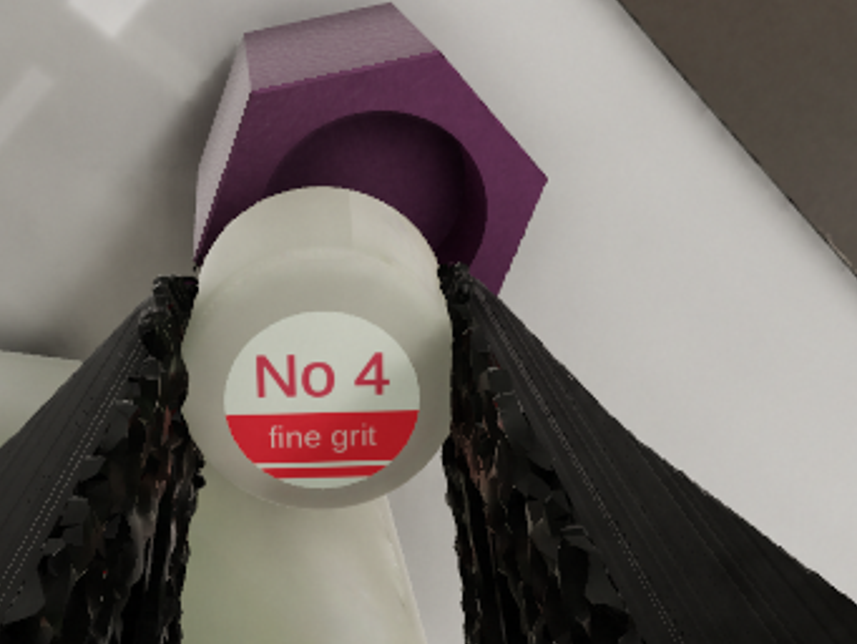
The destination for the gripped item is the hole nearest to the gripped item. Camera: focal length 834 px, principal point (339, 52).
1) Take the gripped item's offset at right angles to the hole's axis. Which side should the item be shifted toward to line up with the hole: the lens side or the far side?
the lens side
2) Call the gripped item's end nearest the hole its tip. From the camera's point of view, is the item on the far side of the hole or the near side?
The far side
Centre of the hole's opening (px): (374, 221)
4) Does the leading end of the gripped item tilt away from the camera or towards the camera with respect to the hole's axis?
Away
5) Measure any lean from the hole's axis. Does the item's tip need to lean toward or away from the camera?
It needs to lean toward the camera.
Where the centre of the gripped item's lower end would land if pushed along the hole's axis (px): (308, 248)
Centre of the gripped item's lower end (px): (320, 303)
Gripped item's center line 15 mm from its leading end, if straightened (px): (337, 381)
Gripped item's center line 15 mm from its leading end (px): (320, 373)
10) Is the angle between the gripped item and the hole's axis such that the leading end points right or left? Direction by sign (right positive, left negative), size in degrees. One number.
6
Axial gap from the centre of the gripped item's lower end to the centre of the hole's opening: 14.1 mm
